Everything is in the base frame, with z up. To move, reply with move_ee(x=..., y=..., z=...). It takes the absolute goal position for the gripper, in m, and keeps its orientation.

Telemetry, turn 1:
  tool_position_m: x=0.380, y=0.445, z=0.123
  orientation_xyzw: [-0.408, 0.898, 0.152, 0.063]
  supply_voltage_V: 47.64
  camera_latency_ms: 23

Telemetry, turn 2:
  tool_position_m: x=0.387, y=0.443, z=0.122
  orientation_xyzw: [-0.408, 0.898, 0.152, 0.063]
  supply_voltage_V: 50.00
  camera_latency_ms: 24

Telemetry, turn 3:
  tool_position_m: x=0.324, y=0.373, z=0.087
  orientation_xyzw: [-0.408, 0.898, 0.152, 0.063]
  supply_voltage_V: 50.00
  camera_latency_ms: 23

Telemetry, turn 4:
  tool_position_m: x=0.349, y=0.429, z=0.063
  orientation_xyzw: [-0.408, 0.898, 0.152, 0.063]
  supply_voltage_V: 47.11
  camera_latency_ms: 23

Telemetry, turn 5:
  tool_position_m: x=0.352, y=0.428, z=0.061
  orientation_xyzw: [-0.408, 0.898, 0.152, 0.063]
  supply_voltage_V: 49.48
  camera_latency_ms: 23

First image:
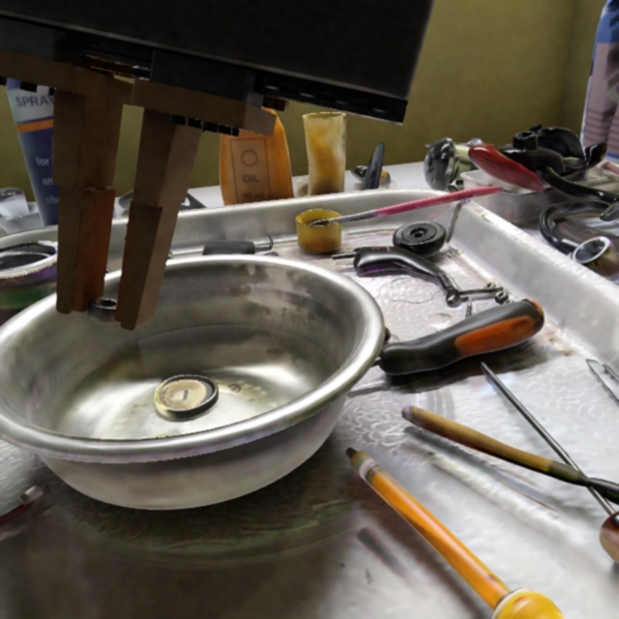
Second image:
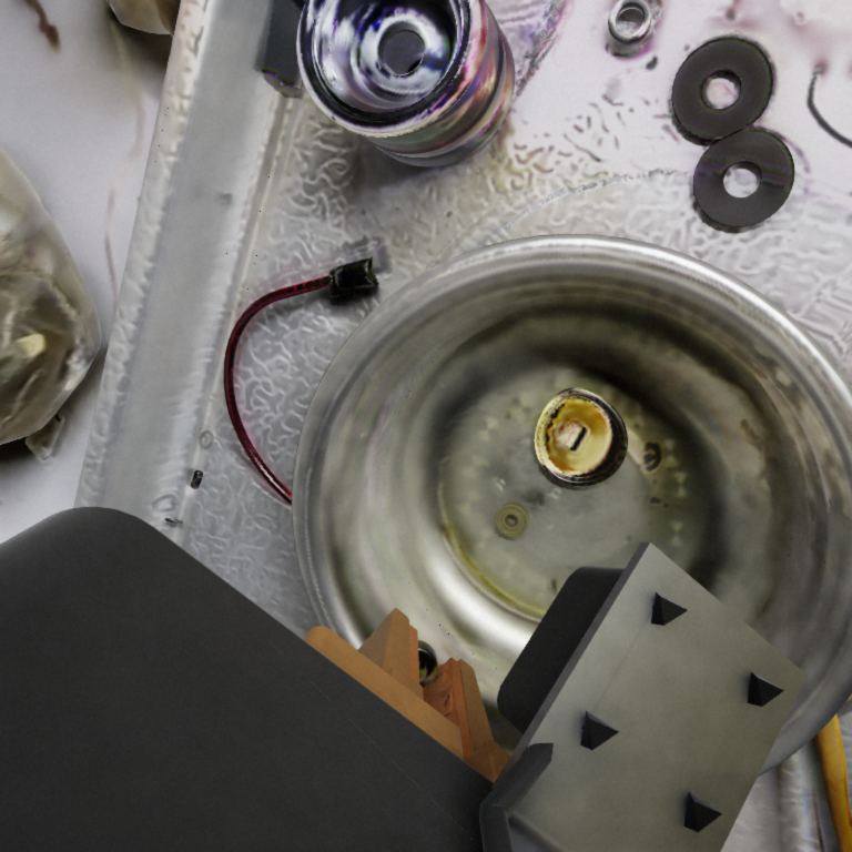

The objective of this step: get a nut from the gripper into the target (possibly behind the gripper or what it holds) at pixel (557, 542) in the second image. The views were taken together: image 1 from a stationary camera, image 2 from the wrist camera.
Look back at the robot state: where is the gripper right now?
x=0.352, y=0.428, z=0.061
